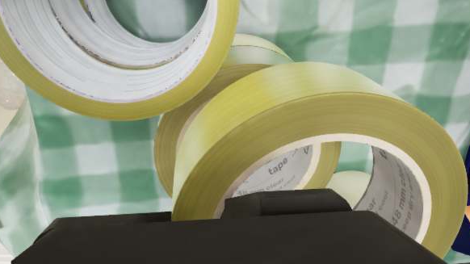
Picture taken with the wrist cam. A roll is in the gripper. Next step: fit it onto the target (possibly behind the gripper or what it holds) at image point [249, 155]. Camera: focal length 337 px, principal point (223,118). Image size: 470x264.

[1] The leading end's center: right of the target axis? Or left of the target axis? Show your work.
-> Leading end at (292,176), target at (249,155)
Gap along the axis ≈ 33.1 mm
Pushed straight on, it lands at (277,143)
Its miss has a component of 31.3 px right
Scale that way ≈ 1.73 px/mm
Offset = 31.3 / 1.73 = 18.1 mm
Final answer: right
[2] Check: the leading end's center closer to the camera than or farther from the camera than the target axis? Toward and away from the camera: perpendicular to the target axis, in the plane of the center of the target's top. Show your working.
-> Leading end at (292,176), target at (249,155)
Gap along the axis ≈ 33.1 mm
Pushed straight on, it lands at (277,143)
Its miss has a component of 2.1 px closer to the camera
Scale that way ≈ 1.48 px/mm
Offset = 2.1 / 1.48 = 1.4 mm
Final answer: closer
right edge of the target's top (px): (340,124)
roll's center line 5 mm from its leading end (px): (295,182)
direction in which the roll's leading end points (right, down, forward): [-0.09, -0.40, 0.91]
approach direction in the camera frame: [-0.07, -0.42, 0.91]
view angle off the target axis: 32°
